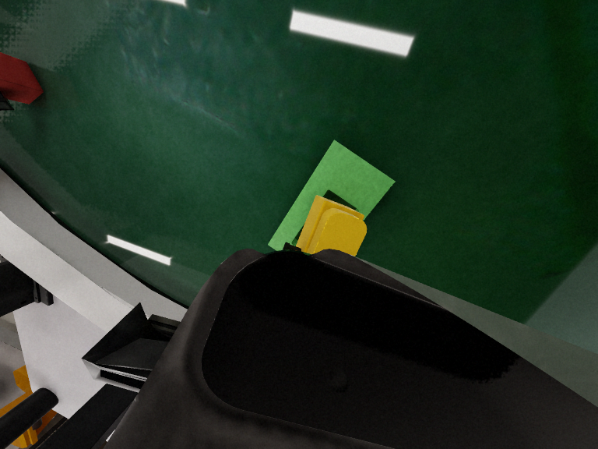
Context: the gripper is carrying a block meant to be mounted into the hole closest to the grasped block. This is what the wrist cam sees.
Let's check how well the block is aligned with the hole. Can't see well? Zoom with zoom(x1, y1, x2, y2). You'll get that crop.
zoom(260, 160, 400, 300)
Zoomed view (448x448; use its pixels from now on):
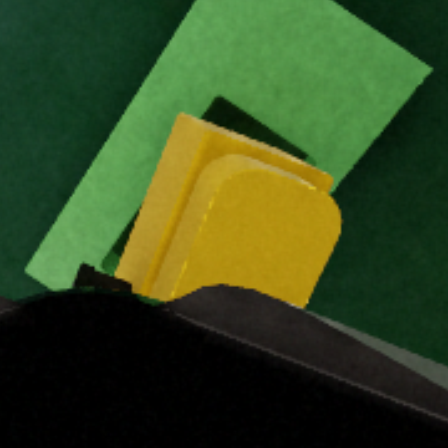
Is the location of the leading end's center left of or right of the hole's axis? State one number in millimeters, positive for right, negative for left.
-3.3
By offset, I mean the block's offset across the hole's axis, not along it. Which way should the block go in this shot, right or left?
It should go right.
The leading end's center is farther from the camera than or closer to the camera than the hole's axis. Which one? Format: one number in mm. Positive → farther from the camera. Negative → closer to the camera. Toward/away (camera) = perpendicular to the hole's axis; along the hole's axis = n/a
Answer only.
1.2
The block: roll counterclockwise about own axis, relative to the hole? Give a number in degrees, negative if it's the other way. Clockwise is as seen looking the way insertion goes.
12
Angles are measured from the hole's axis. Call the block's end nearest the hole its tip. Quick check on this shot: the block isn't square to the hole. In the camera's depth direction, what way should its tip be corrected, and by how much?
Toward the camera, 3°
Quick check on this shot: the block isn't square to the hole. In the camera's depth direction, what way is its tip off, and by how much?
Away from the camera, 3°
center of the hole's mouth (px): (202, 217)
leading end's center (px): (187, 232)
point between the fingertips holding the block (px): (177, 326)
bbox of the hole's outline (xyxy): [98, 93, 318, 327]
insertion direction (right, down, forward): [0.18, -0.27, 0.95]
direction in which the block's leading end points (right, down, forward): [-0.06, -0.26, 0.96]
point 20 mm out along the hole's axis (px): (198, 237)
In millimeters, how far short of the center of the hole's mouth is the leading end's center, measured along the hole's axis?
Hard to tell at this size: about 8 to 27 mm. A closer look would settle it.
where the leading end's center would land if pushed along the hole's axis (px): (190, 218)
